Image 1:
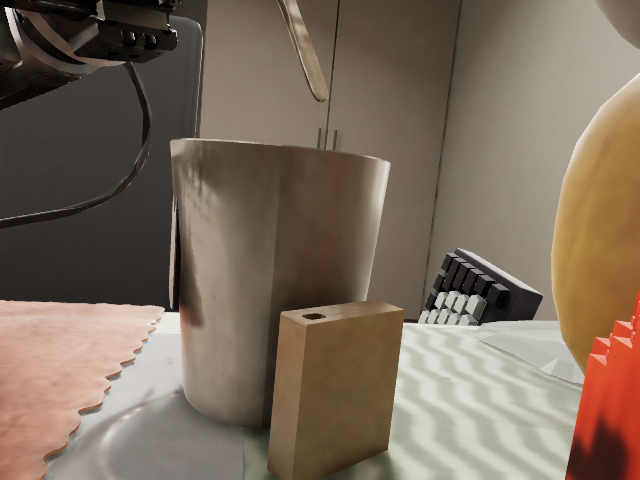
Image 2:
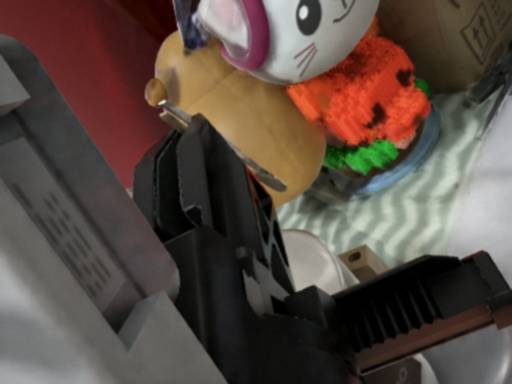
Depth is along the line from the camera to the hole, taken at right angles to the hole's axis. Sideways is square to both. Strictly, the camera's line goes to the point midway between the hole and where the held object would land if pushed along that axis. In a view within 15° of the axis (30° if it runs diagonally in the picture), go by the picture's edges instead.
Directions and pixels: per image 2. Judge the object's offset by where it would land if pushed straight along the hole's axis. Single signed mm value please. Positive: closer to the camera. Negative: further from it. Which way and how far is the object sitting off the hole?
3.8

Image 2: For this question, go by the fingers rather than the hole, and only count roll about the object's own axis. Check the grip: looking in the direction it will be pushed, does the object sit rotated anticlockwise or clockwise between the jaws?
It sits rotated clockwise between the jaws.

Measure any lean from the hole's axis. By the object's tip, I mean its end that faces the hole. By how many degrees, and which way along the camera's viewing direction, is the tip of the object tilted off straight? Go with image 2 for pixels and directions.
28° away from the camera

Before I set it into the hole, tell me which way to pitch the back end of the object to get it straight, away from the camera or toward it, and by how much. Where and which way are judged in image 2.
Away from the camera by 28°

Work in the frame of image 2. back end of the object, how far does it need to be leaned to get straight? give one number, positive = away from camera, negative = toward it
+28°

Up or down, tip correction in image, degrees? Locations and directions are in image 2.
Down 5°
